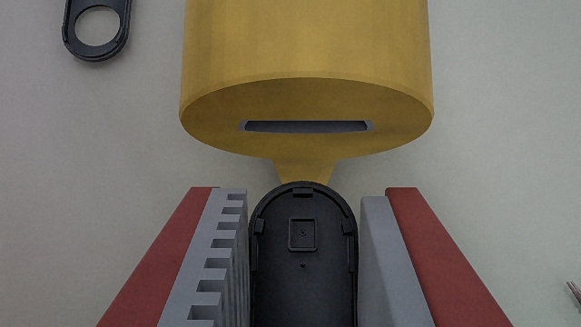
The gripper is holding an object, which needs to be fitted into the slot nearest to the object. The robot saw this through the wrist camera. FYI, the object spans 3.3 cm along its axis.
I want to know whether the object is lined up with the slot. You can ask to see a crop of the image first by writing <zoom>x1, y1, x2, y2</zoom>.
<zoom>160, 37, 450, 327</zoom>
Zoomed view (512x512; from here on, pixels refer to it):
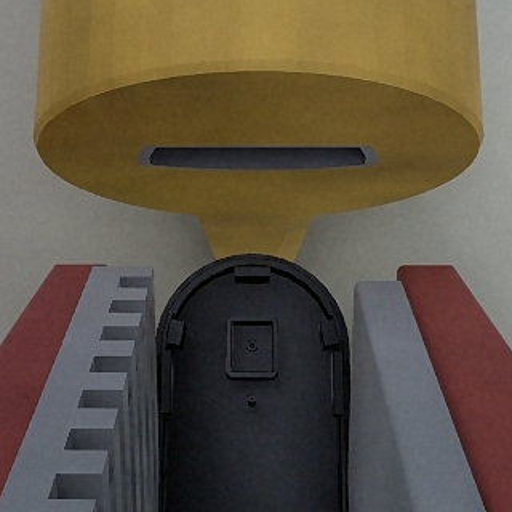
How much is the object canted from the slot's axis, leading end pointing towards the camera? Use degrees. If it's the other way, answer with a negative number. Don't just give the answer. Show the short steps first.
If it were straight, the object would be seen about 76° from end-on
It's seen about 75° from end-on
Its rear end leans 76 - 75 = 1° towards the camera, so its leading end points away from the camera
Final answer: -1
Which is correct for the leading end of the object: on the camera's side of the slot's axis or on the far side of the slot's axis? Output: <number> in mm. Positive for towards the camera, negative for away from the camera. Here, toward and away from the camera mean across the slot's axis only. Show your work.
Leading end at (252, 253), slot at (257, 158)
Gap along the axis ≈ 5.9 mm
Pushed straight in, it lands at (252, 178)
Its miss has a component of 19.6 px away from the camera
Scale that way ≈ 4.27 px/mm
Offset = 19.6 / 4.27 = 4.6 mm
Final answer: -4.6
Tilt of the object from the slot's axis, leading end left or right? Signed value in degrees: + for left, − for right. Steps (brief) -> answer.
Leading end at (252, 253)
10 mm back along its center line: (251, 387)
If it were straight, that would be at (252, 387)
The difference has a component of 0.3 px left
At about 13.82 px/mm, that's 0.3 / 13.82 = 0.0 mm
Its rear end leans asin(0.0 / 10) = 0° that way
Final answer: 0
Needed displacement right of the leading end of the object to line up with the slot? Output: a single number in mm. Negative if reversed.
+0.4
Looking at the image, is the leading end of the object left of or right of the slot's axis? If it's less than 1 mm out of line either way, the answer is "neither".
neither
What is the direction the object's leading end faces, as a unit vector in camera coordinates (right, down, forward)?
[0.01, -0.96, 0.29]
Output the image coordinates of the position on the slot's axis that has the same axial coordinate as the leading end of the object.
(257, 237)
